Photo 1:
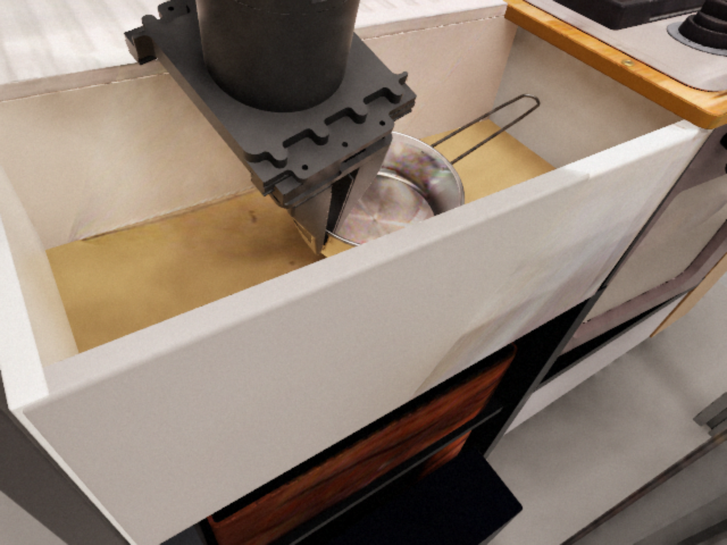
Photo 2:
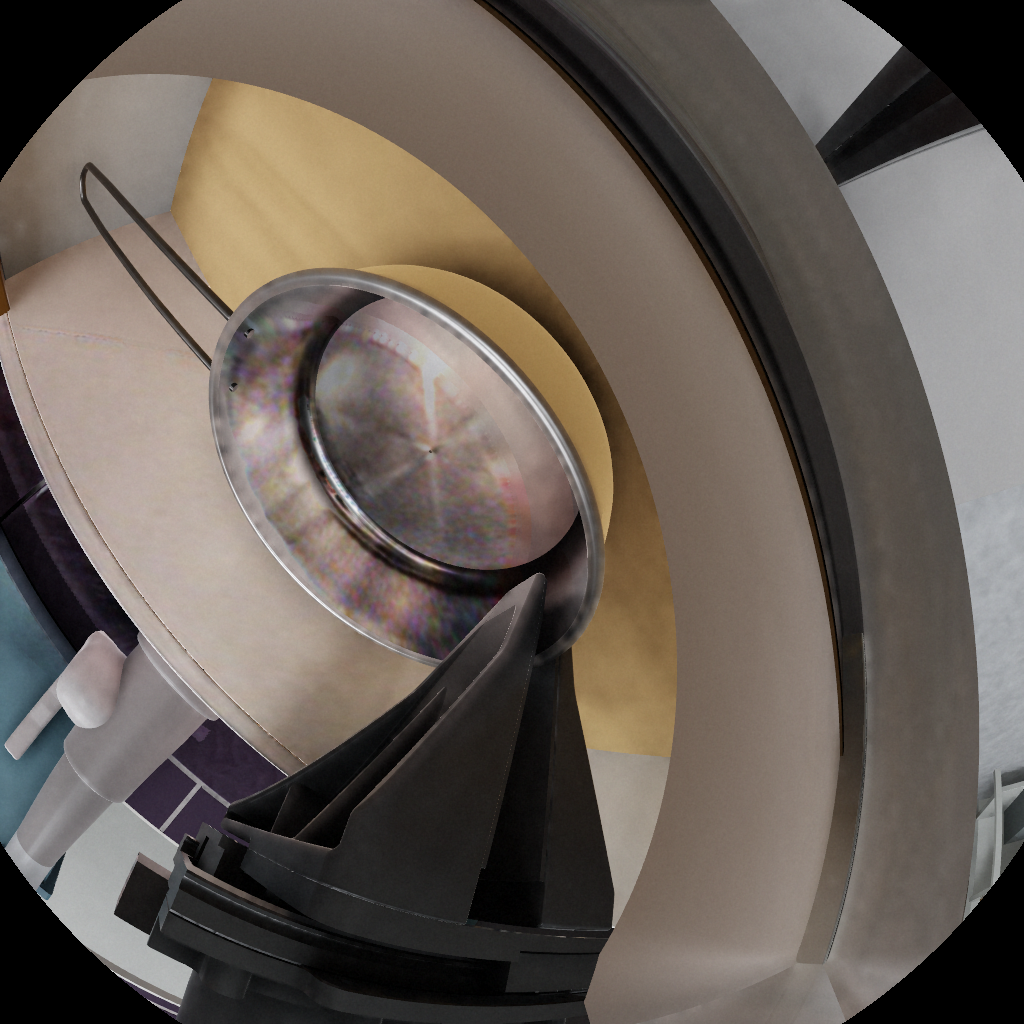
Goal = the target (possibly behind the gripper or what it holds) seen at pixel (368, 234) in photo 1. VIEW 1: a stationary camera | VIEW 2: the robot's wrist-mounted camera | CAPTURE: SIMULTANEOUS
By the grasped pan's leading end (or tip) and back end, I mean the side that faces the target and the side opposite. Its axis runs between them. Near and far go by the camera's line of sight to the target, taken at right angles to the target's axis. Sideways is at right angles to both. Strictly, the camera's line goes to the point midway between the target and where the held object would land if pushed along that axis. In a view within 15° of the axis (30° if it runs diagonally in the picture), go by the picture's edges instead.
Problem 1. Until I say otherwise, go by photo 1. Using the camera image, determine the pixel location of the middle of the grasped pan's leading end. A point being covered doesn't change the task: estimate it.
(373, 219)
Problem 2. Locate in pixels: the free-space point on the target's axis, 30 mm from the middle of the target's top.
(374, 198)
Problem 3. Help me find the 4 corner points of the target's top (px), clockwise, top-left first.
(44, 249), (488, 117), (630, 222), (119, 479)
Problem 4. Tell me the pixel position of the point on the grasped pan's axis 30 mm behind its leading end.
(380, 184)
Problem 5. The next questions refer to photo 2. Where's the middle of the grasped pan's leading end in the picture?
(432, 450)
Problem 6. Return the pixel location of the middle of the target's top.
(463, 435)
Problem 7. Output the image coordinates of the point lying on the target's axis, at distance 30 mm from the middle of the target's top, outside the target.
(392, 496)
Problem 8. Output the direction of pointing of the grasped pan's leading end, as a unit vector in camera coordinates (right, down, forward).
[0.37, -0.58, 0.73]
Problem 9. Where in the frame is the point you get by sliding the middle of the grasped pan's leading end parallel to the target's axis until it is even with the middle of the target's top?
(458, 429)
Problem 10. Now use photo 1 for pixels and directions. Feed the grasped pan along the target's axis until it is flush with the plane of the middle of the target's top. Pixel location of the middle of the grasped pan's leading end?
(371, 233)
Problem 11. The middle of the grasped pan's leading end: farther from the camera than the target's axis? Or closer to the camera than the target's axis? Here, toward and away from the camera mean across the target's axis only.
Farther
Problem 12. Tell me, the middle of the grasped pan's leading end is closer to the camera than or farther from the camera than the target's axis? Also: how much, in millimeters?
Farther, 1.8 mm
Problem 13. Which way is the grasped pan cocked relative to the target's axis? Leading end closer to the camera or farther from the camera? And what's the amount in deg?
Farther, 6 degrees
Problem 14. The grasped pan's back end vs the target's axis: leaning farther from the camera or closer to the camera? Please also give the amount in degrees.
Closer, 6 degrees
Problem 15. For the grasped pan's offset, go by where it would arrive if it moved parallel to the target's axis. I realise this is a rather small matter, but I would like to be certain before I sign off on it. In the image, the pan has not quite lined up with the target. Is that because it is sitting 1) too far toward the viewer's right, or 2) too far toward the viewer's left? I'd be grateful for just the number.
1
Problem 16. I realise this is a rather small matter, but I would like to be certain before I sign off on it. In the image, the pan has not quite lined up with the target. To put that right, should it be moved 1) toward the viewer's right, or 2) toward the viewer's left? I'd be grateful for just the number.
2
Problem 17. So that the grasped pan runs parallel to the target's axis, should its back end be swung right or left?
Left
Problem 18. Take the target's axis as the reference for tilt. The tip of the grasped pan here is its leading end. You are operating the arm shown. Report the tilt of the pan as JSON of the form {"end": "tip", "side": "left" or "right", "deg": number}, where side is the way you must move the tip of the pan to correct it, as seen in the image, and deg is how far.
{"end": "tip", "side": "right", "deg": 2}
